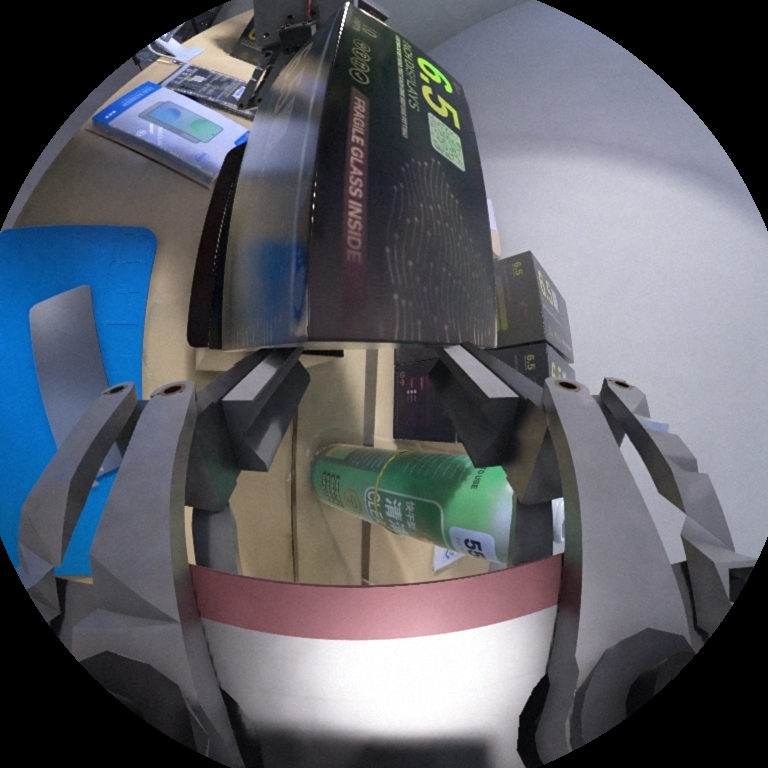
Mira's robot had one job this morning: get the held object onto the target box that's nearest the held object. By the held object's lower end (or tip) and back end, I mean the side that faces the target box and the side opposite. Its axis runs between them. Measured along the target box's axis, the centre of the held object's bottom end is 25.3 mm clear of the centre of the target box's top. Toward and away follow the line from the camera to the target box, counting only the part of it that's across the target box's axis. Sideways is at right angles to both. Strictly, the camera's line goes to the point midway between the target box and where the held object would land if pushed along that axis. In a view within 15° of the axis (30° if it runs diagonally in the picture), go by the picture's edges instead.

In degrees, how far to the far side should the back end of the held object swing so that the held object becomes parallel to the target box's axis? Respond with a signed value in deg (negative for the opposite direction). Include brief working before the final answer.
If it were straight, the held object would be seen about 45° from end-on
It's seen about 37° from end-on
Its back end leans 45 - 37 = 8° to the near side, so its lower end points to the far side
So: 8
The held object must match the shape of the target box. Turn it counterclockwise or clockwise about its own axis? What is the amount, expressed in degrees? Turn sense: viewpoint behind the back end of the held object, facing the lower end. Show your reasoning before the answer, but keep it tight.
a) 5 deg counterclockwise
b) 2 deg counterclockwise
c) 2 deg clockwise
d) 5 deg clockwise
Across its lower end, its midline runs from (233, 200) to (362, 231)
Matched to the target box, that would run from (234, 195) to (362, 235)
So it's rolled about 5° counterclockwise
So: d
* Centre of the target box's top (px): (287, 234)
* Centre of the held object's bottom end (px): (304, 215)
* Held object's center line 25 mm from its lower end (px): (325, 198)
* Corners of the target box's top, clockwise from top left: (247, 139), (343, 175), (344, 357), (206, 349)
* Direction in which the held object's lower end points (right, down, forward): [-0.68, -0.07, 0.73]
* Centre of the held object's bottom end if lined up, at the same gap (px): (305, 215)
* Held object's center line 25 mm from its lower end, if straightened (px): (326, 193)
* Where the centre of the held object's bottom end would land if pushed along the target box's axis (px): (287, 233)
